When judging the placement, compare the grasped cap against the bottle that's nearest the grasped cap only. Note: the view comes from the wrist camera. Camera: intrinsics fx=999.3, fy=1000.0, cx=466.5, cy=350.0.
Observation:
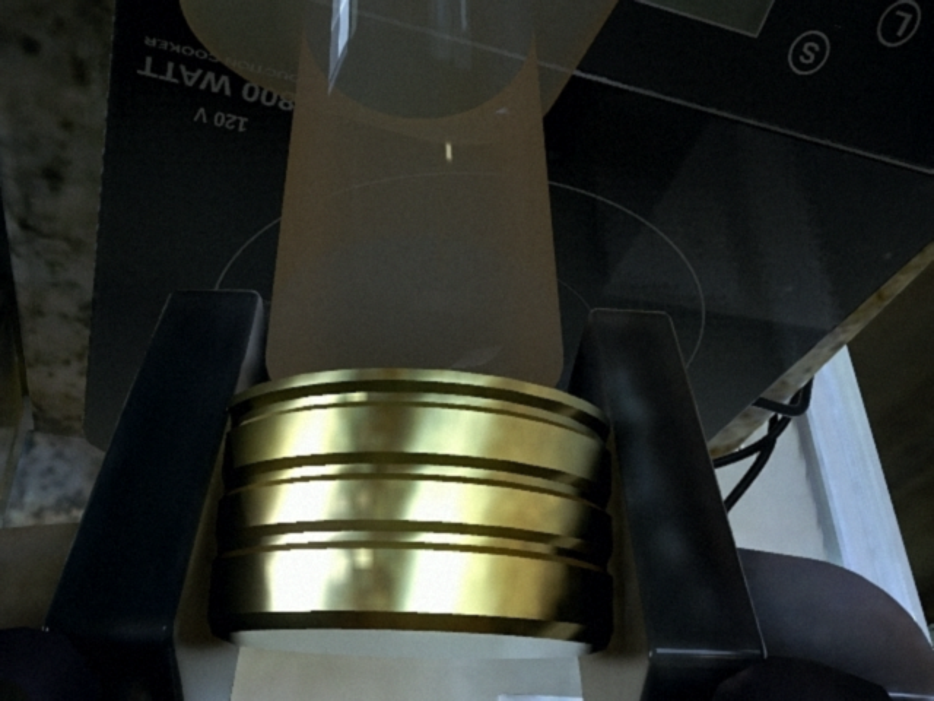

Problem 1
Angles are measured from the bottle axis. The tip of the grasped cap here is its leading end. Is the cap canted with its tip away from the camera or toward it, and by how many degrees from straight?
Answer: Tip toward the camera, 14°
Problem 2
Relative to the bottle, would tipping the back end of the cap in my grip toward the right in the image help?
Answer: Yes
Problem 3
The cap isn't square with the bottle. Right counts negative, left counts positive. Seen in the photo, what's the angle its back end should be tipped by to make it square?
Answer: -2°
